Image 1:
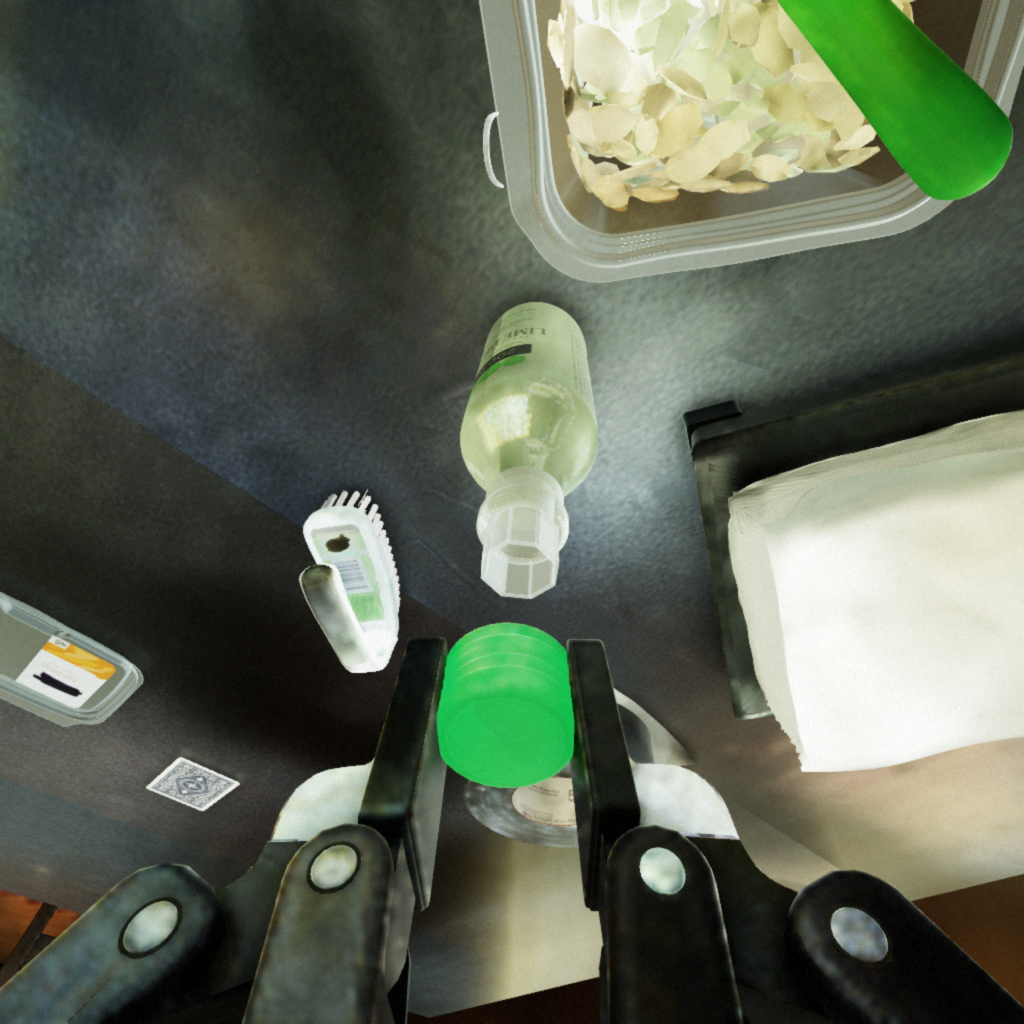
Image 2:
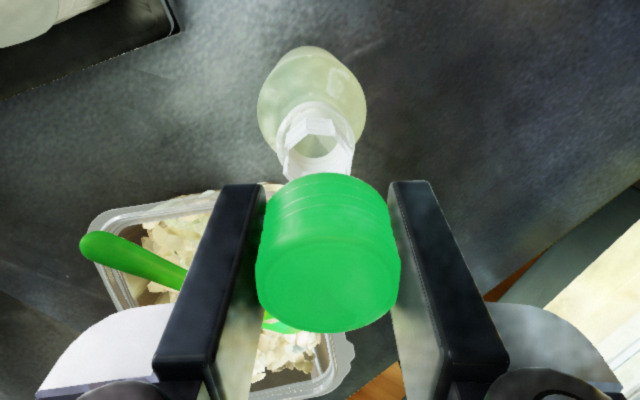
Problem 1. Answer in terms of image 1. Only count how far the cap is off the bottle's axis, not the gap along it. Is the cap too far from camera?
No
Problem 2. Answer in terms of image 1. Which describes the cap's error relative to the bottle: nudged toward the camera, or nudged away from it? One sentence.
It's nudged toward the camera.
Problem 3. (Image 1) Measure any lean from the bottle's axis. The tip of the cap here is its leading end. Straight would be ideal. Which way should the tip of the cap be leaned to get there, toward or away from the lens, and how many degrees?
Toward the lens, 10°
